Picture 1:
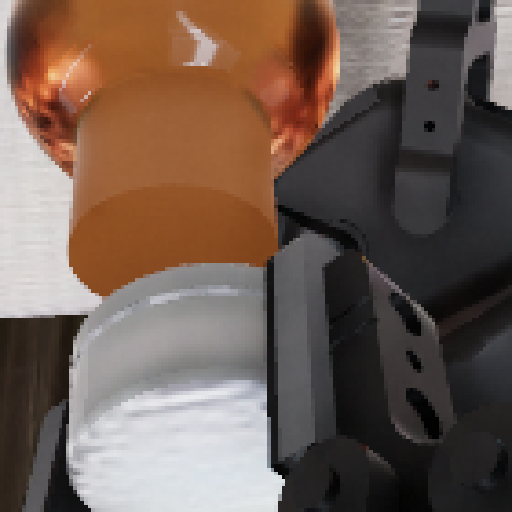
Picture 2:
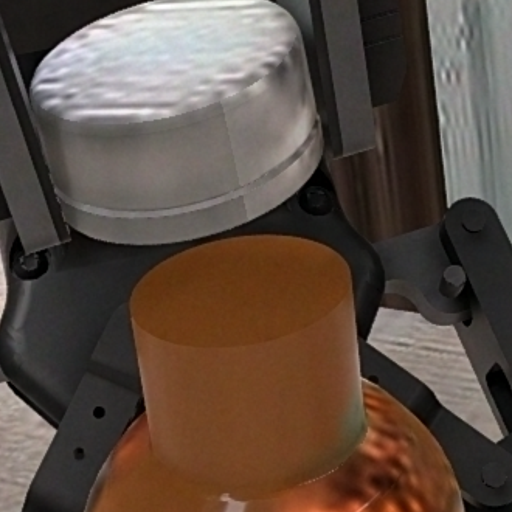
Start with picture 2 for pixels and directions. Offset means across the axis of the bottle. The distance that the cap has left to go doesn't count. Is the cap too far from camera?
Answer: Yes
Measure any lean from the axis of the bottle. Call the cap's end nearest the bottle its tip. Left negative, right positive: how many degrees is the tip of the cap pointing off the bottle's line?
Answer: 4°
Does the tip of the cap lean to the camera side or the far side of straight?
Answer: It leans to the far side, by 6°.
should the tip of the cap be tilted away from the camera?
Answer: no
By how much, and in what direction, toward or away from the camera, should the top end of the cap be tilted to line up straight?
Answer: 6° away from the camera
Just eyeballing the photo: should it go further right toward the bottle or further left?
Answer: It should go further right.
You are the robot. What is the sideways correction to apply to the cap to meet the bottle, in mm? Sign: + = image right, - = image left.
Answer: +4.5 mm
